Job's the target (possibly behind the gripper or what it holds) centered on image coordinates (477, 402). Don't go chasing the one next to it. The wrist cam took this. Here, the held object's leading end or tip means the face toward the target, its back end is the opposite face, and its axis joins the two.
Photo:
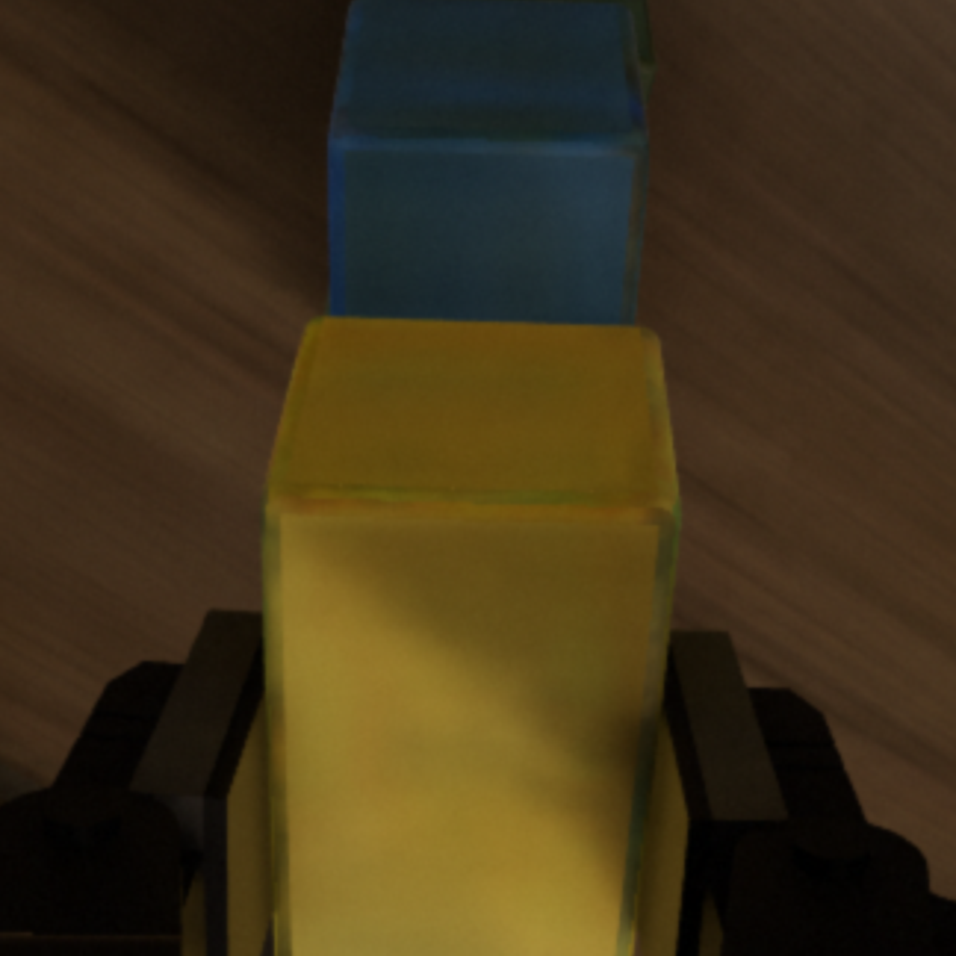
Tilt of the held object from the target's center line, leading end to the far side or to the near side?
far side

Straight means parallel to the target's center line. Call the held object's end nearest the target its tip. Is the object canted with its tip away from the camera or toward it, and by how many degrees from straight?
Tip away from the camera, 11°

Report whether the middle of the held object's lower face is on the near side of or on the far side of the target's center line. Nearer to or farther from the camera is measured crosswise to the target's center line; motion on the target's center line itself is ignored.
far side

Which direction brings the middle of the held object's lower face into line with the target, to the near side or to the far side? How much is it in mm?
near side, 4.5 mm
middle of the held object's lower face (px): (469, 627)
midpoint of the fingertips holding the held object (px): (463, 760)
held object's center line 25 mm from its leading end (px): (461, 807)
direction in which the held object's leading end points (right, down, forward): [0.04, -0.36, 0.93]
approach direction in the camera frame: [0.04, -0.53, 0.85]
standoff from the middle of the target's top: 26.6 mm
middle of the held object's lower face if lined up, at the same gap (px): (469, 591)
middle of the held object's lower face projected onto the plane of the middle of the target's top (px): (477, 437)
